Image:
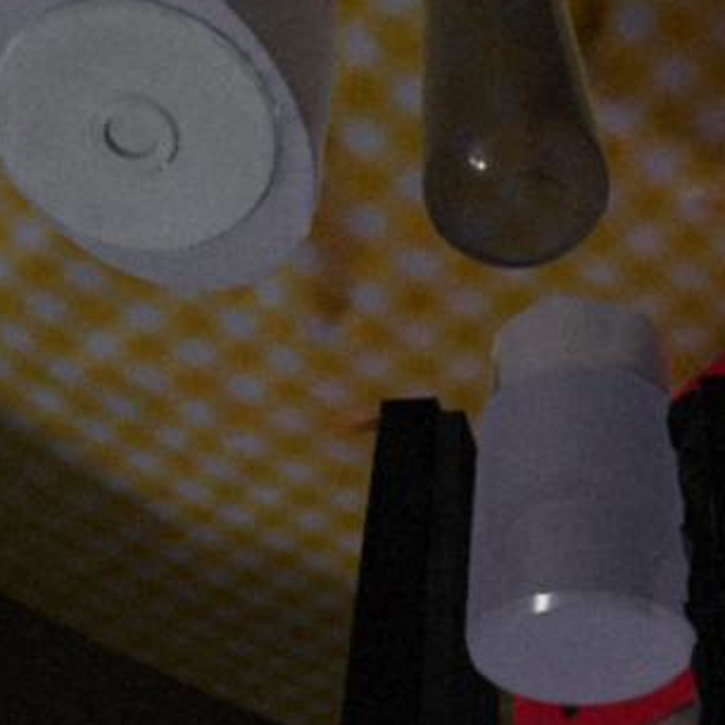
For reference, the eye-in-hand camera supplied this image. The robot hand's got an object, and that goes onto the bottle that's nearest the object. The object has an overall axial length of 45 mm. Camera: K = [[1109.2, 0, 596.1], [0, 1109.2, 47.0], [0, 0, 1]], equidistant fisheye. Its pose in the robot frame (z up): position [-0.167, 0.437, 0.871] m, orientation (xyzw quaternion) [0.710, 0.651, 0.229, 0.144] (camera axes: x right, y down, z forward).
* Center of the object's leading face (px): (580, 360)
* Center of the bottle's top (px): (521, 223)
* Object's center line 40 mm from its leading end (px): (580, 620)
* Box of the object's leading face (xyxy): [492, 296, 668, 418]
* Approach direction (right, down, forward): [-0.14, -0.50, 0.85]
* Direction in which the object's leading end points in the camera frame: [-0.01, -0.49, 0.87]
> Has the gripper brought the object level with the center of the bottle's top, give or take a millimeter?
No
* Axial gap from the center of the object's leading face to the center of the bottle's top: 32 mm
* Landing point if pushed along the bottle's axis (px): (553, 210)
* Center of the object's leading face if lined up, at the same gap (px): (542, 375)
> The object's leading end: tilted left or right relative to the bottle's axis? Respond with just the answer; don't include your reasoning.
Right
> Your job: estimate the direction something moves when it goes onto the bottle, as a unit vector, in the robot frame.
[0.00, 0.00, -1.00]
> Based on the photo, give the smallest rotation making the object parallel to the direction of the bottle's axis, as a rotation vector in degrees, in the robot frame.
[-7, 1, 0]
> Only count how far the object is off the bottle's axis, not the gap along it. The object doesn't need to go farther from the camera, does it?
Yes, it does.
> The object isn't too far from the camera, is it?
No, it isn't.
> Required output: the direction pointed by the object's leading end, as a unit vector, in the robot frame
[0.02, 0.13, -0.99]
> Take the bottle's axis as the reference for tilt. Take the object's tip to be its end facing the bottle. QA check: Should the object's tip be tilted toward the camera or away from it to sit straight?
The tip should be tilted 2° toward the camera.
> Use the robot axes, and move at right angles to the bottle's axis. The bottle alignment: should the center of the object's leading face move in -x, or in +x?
+x
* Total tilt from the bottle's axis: 7°
